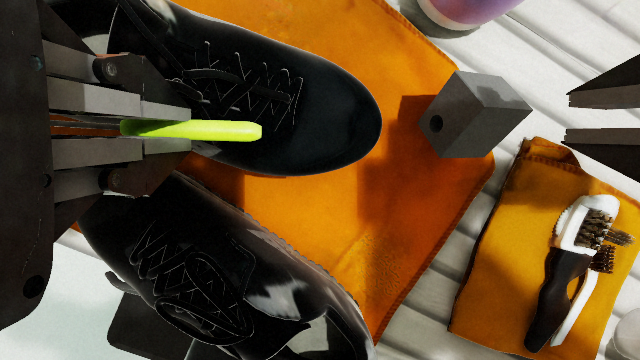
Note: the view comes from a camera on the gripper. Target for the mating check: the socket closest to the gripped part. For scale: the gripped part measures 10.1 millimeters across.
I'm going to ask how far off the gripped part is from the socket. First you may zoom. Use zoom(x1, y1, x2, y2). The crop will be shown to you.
zoom(150, 0, 510, 360)
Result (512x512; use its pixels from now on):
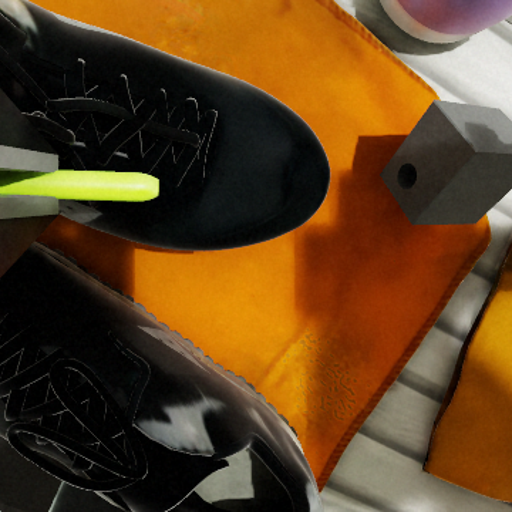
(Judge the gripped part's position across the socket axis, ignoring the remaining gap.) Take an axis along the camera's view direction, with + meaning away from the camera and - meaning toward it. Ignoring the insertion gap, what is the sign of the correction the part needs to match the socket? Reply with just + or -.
+
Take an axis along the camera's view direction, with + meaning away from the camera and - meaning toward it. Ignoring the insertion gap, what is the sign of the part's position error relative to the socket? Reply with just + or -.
-
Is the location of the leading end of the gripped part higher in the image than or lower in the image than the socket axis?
lower
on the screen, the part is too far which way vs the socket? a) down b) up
a
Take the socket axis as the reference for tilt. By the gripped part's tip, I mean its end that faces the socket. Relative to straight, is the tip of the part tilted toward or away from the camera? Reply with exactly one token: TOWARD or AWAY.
TOWARD
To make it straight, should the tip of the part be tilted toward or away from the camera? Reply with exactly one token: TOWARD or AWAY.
AWAY
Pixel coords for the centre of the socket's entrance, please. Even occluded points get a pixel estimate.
(406, 176)
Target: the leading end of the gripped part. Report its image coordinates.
(158, 187)
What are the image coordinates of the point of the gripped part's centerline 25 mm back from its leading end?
(84, 184)
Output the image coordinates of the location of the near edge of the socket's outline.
(416, 176)
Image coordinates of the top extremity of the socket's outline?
(408, 162)
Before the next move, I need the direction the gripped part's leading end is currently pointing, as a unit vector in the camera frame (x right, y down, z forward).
[0.98, 0.01, 0.18]
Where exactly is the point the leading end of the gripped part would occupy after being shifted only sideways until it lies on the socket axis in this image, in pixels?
(153, 166)
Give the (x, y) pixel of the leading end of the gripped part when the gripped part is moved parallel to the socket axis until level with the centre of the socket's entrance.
(417, 192)
